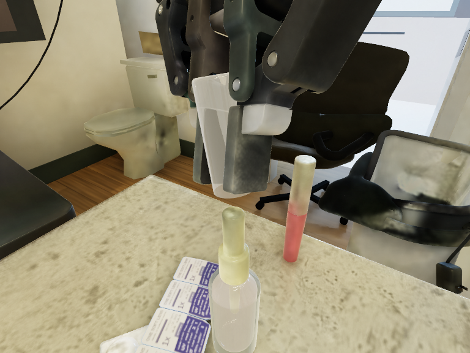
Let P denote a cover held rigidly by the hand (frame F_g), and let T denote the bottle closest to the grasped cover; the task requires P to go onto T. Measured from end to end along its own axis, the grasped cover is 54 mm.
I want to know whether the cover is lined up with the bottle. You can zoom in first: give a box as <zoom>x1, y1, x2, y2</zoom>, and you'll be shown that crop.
<zoom>150, 100, 310, 260</zoom>
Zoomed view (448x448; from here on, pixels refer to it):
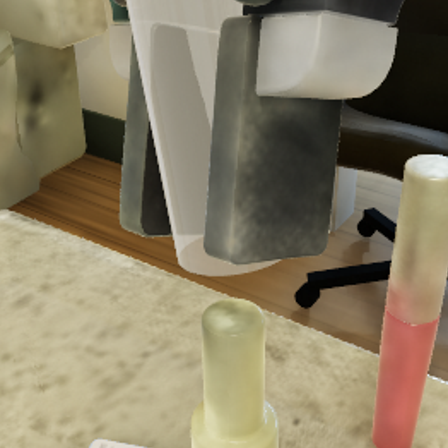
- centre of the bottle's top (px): (233, 315)
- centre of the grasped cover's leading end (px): (236, 249)
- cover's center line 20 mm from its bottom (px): (218, 142)
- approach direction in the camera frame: [0.00, 0.86, 0.52]
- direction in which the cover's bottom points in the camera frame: [0.15, 0.92, 0.35]
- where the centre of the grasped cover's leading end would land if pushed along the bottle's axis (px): (236, 308)
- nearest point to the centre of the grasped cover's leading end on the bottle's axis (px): (232, 256)
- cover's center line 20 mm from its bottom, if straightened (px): (235, 149)

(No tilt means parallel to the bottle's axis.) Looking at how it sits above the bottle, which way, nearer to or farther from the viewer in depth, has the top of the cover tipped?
Away from the viewer

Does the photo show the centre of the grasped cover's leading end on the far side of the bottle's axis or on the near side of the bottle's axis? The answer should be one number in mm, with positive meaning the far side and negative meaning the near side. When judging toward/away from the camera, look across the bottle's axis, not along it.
2.0

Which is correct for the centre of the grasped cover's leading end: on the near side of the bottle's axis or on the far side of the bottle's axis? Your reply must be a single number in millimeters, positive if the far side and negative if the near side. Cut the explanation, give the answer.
2.0

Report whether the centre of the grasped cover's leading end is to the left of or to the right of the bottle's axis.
right

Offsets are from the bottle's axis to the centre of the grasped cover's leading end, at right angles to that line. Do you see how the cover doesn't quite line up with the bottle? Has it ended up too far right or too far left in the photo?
It's ended up too far right.

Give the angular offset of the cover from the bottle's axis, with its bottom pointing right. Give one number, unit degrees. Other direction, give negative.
9

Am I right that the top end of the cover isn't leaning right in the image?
Yes
